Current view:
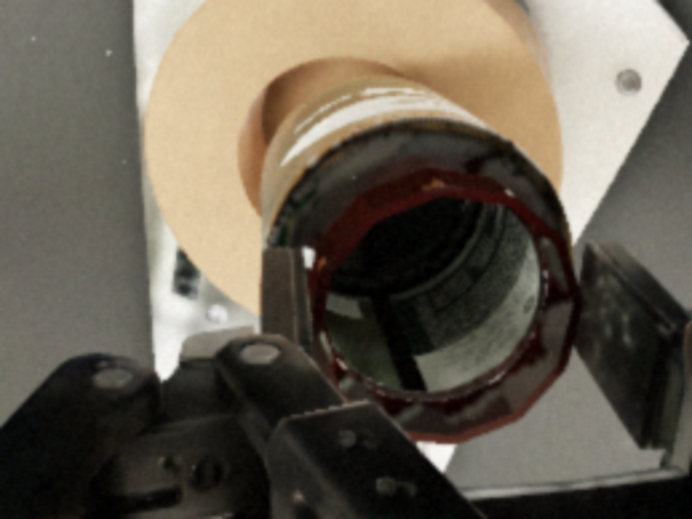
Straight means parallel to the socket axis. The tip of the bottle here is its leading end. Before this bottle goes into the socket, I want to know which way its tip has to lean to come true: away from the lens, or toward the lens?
Toward the lens
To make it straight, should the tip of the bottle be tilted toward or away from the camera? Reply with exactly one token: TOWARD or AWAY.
TOWARD
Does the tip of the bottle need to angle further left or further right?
Further right
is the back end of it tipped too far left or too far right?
right
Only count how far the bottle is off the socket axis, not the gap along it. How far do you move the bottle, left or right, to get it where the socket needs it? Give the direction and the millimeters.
8.7 mm left
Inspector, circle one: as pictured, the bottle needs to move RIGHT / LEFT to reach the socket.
Left
